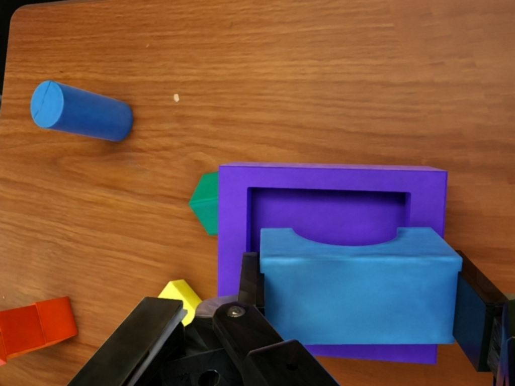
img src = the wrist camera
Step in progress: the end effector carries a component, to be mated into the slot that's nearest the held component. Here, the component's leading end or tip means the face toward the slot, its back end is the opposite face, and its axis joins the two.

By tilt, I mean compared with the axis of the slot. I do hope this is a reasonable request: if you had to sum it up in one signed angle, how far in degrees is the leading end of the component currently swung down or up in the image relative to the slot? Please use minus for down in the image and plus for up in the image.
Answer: +8.4°
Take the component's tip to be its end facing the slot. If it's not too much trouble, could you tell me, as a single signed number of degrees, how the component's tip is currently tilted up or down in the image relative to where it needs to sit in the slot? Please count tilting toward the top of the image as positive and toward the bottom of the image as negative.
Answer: +8.4°
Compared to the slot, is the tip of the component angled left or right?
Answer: Left.
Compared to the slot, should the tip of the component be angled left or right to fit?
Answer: Right.
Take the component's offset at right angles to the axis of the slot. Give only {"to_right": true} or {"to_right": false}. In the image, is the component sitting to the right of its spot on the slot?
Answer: {"to_right": true}
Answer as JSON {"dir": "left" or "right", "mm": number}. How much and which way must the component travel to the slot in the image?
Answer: {"dir": "left", "mm": 7}
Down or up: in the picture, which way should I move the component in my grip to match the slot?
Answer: up
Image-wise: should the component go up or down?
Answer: Up
